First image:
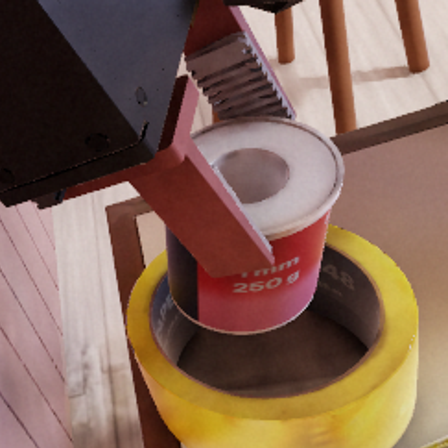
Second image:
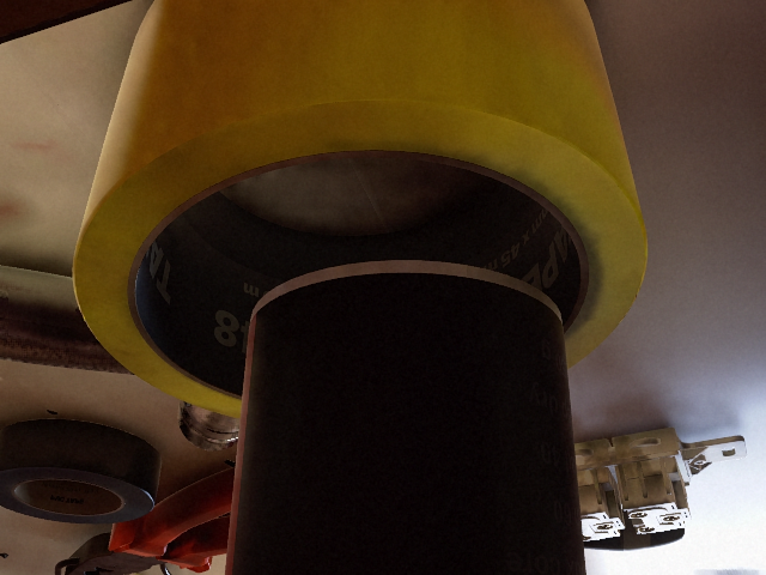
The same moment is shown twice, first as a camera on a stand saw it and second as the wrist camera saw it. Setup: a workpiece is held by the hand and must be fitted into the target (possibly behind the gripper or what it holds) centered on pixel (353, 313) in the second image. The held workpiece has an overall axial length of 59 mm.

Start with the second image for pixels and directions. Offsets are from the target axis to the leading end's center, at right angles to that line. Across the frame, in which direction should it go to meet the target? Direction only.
left
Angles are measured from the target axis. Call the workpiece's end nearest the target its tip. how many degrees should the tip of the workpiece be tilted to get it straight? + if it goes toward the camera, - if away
-9°
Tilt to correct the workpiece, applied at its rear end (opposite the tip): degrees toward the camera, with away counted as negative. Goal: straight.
9°
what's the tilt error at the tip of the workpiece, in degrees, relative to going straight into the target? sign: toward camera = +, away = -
+9°
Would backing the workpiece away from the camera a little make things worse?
No
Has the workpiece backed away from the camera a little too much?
No
